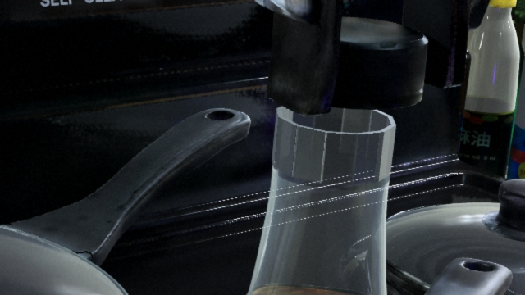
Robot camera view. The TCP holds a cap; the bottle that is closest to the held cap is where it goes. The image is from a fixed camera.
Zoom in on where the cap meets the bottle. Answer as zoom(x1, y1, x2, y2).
zoom(230, 0, 470, 240)
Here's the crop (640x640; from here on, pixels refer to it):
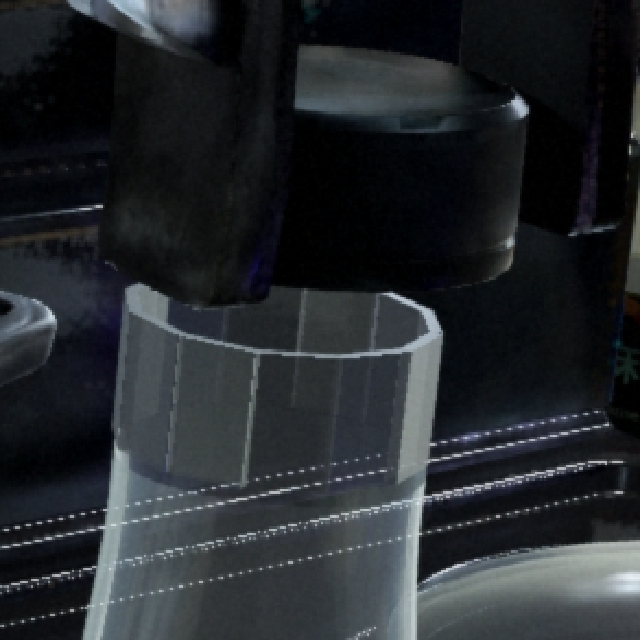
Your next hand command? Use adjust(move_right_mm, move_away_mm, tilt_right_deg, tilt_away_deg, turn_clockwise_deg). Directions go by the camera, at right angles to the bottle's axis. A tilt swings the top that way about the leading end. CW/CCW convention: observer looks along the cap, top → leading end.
adjust(-3.7, -2.6, 1, 0, 0)
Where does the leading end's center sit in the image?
[323, 255]
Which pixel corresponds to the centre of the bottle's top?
[283, 311]
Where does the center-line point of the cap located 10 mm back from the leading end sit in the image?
[332, 165]
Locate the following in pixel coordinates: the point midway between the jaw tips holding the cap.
[363, 249]
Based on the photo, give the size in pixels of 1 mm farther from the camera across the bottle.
2.5
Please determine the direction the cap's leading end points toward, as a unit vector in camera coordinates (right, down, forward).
[-0.07, 0.95, 0.29]
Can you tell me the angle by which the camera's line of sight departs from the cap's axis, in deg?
75
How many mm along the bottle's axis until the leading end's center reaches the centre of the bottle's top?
5.9 mm
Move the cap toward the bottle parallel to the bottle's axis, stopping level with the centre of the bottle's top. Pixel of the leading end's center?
[318, 308]
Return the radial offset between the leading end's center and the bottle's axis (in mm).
4.5
